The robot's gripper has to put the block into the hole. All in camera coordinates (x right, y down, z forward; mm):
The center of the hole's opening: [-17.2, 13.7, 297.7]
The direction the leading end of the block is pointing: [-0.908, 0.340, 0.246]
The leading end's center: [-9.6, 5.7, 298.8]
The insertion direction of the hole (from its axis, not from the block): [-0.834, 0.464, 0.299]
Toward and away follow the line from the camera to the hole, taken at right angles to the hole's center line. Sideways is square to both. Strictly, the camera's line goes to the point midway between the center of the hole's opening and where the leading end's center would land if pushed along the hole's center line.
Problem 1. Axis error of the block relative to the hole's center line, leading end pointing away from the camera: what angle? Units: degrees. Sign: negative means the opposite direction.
-3
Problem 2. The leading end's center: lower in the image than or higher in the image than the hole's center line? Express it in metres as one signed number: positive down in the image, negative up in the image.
-0.0034
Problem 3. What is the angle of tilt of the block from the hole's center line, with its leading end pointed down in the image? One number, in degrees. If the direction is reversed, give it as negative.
-8
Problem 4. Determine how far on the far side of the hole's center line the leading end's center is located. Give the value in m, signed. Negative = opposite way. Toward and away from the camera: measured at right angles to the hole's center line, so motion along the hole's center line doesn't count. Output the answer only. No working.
0.0042
